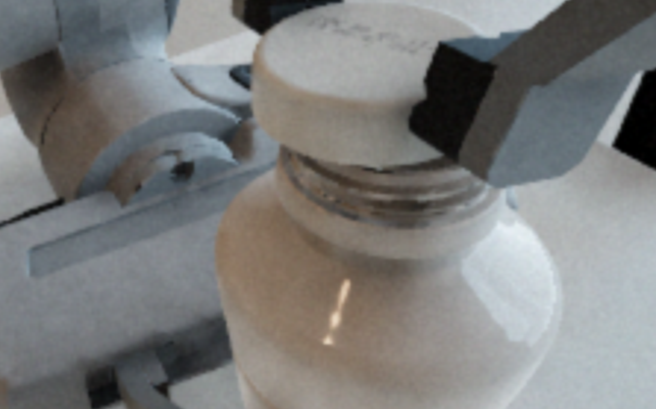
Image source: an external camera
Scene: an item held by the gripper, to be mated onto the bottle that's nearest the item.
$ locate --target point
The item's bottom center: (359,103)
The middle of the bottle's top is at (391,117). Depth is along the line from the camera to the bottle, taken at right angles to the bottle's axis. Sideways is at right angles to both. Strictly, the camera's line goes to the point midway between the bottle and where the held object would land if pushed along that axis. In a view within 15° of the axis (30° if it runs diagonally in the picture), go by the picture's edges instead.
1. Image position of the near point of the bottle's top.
(385,174)
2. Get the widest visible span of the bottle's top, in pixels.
207 px
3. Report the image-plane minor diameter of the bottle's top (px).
104 px
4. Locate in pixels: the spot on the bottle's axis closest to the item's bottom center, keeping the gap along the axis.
(393,104)
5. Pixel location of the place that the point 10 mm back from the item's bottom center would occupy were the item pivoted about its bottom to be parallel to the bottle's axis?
(365,59)
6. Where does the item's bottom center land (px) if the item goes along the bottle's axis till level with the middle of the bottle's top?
(357,116)
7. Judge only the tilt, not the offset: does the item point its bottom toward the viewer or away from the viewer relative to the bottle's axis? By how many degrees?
0°
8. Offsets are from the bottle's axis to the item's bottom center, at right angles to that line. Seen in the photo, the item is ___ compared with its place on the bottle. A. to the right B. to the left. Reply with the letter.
B
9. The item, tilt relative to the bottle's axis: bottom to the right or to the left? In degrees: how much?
Right, 1°
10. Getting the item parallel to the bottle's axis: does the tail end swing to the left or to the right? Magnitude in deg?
Right, 1°
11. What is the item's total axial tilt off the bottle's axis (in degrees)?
1°
